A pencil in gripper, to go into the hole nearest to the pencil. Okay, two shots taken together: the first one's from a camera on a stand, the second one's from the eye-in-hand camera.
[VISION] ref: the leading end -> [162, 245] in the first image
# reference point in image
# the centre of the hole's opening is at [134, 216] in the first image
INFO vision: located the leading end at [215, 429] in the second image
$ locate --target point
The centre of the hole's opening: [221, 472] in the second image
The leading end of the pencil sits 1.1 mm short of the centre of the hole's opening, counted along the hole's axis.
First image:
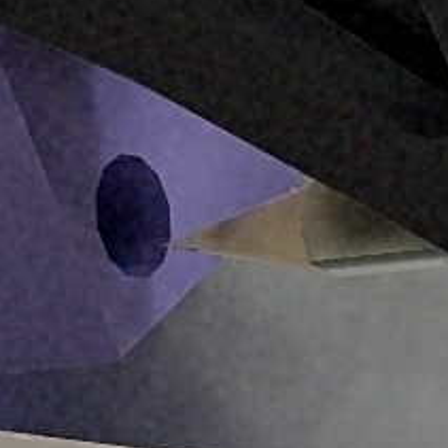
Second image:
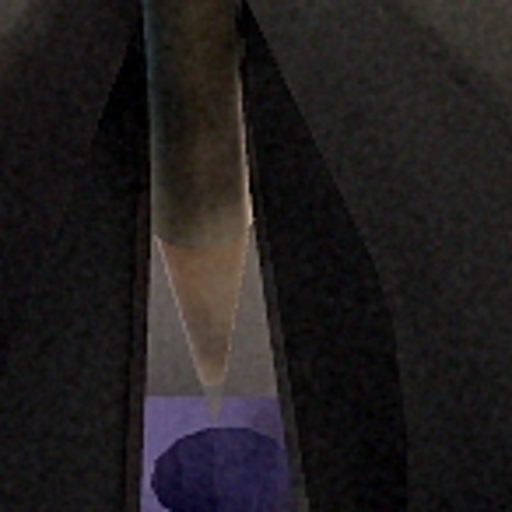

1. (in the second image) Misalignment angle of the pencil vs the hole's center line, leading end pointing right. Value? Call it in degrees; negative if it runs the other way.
0

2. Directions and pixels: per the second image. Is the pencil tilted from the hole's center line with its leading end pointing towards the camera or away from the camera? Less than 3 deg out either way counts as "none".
none

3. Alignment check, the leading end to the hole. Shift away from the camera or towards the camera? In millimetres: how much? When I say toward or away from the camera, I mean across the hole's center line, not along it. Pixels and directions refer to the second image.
towards, 3.4 mm

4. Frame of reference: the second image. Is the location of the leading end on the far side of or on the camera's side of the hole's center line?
far side

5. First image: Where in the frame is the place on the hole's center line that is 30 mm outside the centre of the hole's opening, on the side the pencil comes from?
[446, 169]

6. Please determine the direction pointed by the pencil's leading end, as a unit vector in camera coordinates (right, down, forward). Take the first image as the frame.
[-0.86, 0.10, 0.50]

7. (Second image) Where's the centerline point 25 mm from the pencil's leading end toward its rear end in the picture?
[196, 110]

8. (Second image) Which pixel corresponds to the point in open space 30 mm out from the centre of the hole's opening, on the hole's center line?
[194, 79]

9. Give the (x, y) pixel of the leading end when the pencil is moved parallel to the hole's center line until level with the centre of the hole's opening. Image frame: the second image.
[216, 442]

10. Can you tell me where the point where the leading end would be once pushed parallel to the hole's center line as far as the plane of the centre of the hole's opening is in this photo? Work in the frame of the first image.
[152, 246]
